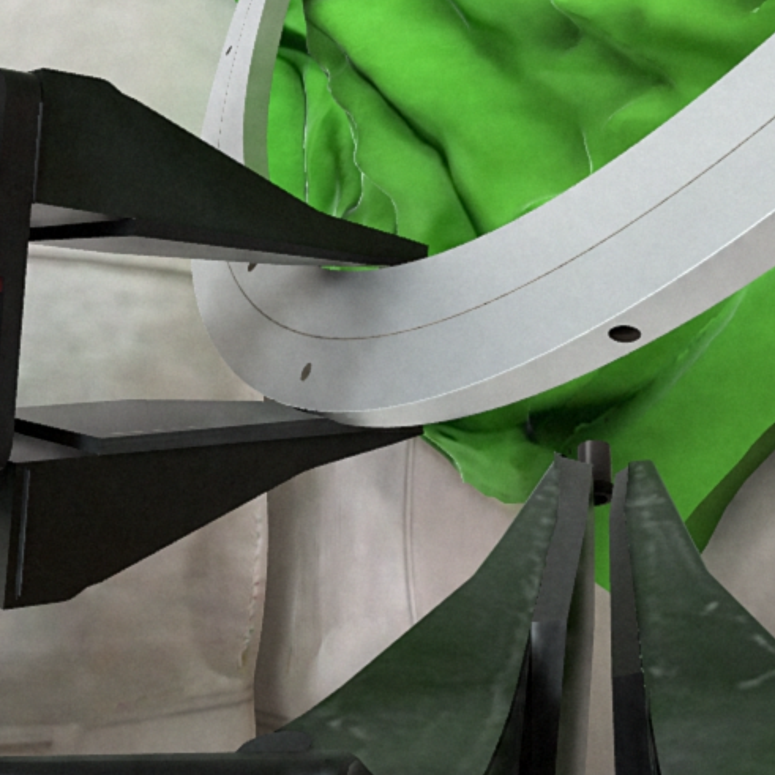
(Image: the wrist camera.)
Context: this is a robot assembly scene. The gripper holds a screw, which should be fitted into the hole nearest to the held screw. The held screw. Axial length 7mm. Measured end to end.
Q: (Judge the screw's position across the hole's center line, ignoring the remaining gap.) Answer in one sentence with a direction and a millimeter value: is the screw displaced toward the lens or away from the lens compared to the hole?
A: It is displaced 1.7 mm away from the lens.
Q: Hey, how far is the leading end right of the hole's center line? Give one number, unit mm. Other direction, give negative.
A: -3.3
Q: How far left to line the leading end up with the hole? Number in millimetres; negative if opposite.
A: -3.3
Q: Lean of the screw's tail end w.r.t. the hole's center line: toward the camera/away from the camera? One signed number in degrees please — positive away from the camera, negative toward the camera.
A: 0
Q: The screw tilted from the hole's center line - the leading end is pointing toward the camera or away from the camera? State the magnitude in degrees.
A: 0°
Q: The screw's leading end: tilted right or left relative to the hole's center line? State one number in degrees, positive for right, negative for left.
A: -5
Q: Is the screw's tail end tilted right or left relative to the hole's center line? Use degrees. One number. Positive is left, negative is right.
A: -5
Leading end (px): (594, 447)
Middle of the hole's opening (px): (624, 334)
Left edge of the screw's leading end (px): (577, 448)
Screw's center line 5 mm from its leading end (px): (595, 484)
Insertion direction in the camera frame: [0.04, -0.81, 0.59]
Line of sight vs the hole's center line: 58°
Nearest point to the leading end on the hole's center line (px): (620, 442)
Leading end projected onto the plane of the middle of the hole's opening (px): (599, 339)
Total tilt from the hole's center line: 5°
